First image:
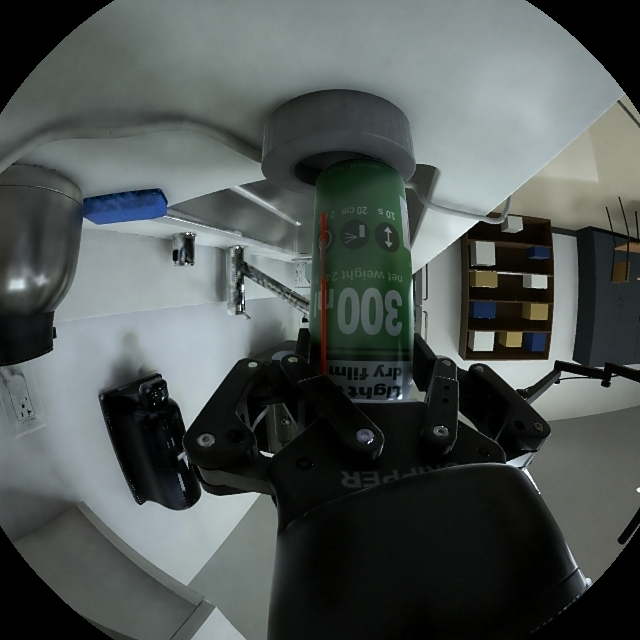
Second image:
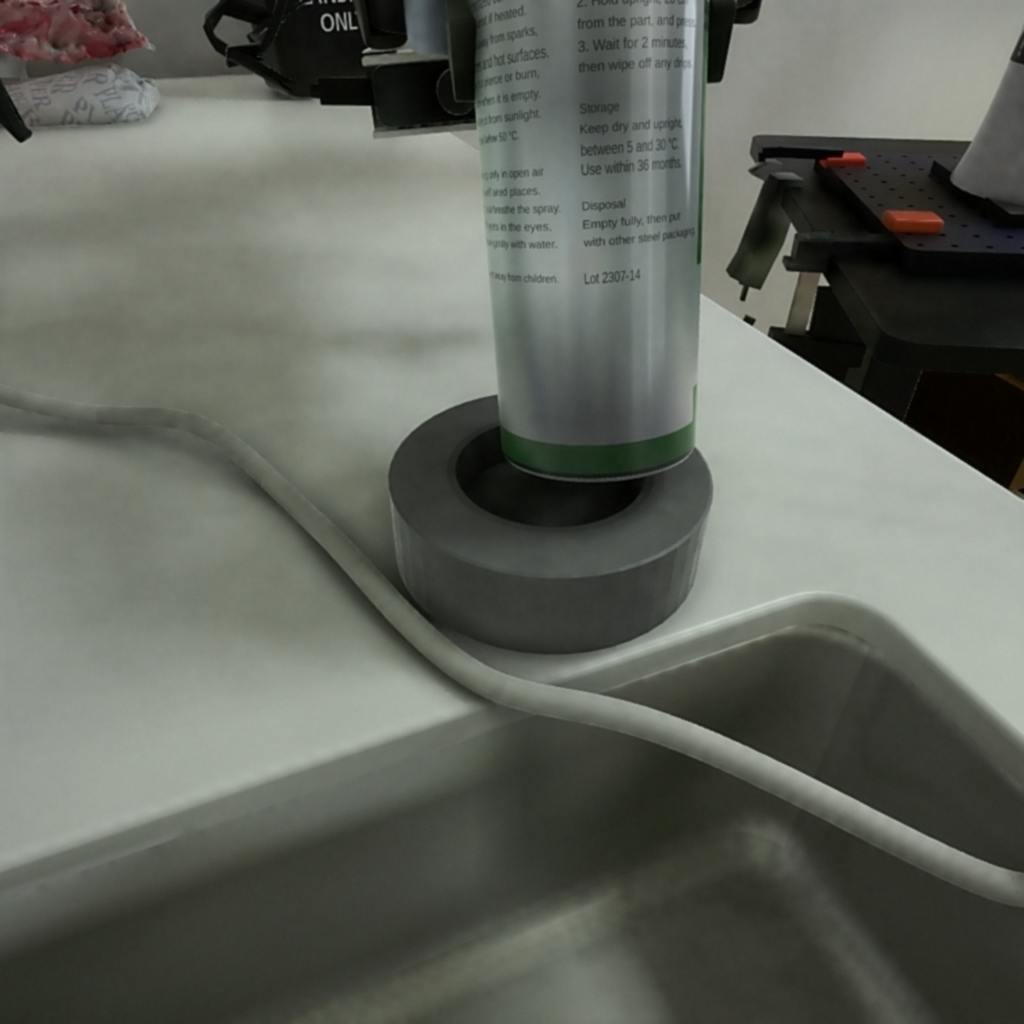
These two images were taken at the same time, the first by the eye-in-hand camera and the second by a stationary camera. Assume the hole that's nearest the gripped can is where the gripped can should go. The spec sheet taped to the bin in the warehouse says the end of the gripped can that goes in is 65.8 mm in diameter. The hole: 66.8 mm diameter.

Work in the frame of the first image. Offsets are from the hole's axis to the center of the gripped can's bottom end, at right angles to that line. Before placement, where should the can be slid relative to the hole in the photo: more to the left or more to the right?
It should be slid more to the left.

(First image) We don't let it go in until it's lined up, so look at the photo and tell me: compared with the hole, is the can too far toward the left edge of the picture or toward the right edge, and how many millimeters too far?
Toward the right edge, 15 mm

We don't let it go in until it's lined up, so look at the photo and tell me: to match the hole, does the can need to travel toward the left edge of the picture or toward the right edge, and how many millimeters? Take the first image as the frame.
Toward the left edge, 15 mm

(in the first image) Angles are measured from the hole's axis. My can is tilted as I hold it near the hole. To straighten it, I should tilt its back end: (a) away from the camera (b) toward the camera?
a

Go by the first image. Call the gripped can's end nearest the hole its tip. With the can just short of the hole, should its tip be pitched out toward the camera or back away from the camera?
Out toward the camera

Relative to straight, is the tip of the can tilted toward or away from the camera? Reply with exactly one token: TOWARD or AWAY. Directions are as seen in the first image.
AWAY

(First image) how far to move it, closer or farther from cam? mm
closer, 5 mm
